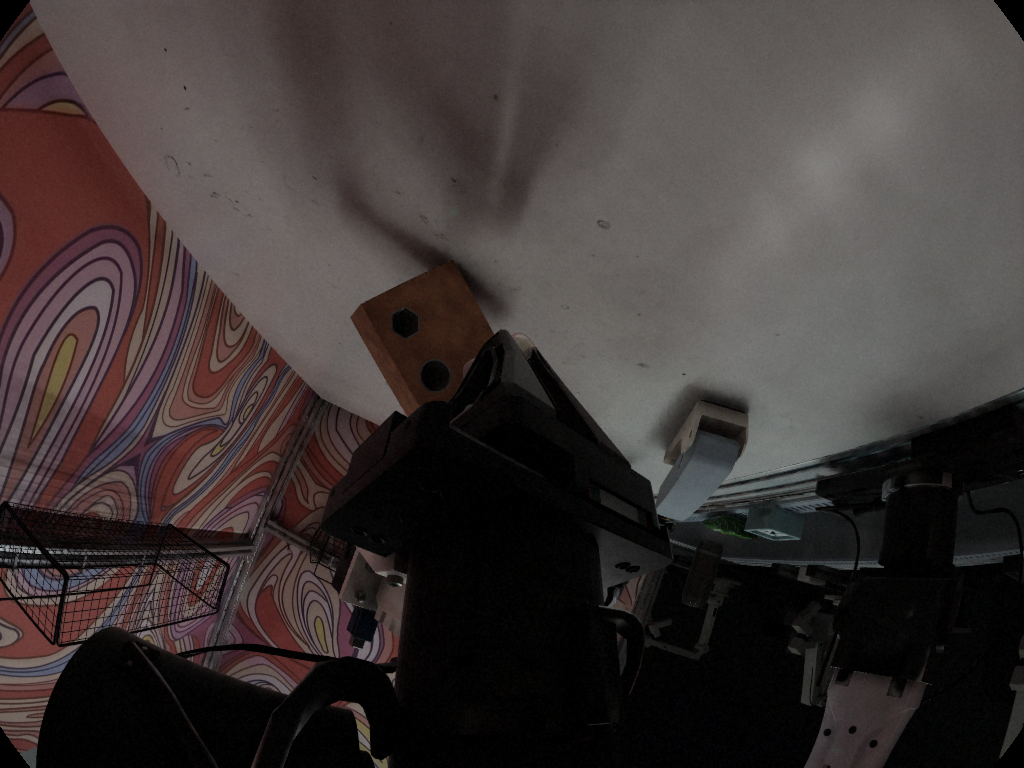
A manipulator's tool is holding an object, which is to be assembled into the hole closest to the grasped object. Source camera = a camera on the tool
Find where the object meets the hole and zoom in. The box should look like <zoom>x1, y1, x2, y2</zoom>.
<zoom>400, 300, 550, 450</zoom>
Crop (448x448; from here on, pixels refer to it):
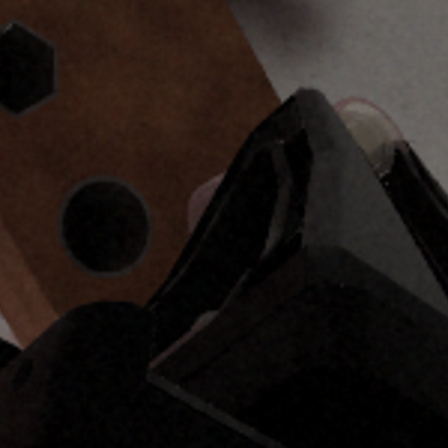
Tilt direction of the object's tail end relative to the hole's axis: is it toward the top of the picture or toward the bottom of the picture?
Up
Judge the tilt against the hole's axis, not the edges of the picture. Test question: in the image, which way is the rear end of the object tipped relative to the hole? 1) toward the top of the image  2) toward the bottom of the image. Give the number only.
1
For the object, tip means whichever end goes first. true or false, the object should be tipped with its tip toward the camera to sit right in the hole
false
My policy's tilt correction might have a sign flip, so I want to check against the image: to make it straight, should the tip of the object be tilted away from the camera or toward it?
The tip should be tilted away from the camera.
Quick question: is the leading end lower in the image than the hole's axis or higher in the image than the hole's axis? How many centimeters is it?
Lower, 0.55 cm
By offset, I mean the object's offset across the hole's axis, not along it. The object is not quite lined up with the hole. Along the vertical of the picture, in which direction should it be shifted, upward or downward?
Upward
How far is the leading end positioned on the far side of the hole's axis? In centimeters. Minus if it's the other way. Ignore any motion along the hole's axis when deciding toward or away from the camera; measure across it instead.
+0.72
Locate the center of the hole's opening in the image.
(106, 226)
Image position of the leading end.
(224, 225)
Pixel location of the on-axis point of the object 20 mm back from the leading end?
(300, 183)
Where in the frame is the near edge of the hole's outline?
(64, 238)
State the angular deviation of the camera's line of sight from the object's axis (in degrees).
42°
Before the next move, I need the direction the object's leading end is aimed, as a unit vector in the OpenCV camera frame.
[-0.65, 0.31, 0.70]
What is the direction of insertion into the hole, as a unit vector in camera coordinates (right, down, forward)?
[-0.54, 0.10, 0.84]
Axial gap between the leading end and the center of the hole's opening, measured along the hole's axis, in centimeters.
3.10 cm
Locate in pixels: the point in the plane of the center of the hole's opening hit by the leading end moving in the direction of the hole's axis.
(148, 245)
